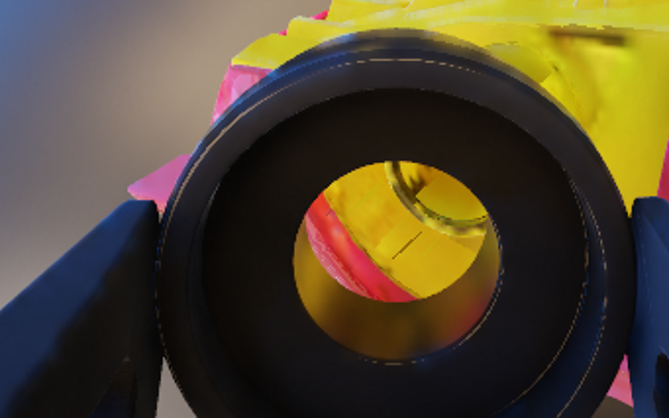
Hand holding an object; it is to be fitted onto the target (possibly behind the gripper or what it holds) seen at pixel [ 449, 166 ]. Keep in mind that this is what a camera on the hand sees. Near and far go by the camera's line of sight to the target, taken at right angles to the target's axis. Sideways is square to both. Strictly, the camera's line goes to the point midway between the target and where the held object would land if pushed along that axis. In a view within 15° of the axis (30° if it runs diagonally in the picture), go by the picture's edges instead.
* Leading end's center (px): (396, 213)
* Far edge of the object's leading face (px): (274, 351)
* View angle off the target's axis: 34 degrees
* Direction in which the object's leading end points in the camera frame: [-0.03, -0.13, 0.99]
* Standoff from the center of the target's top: 16.0 mm
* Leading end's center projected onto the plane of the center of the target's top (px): (453, 163)
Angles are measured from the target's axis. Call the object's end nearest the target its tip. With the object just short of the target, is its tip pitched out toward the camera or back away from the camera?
Back away from the camera
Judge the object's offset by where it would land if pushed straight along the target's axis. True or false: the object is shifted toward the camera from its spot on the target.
True
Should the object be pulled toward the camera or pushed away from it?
pushed
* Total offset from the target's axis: 0.8 mm
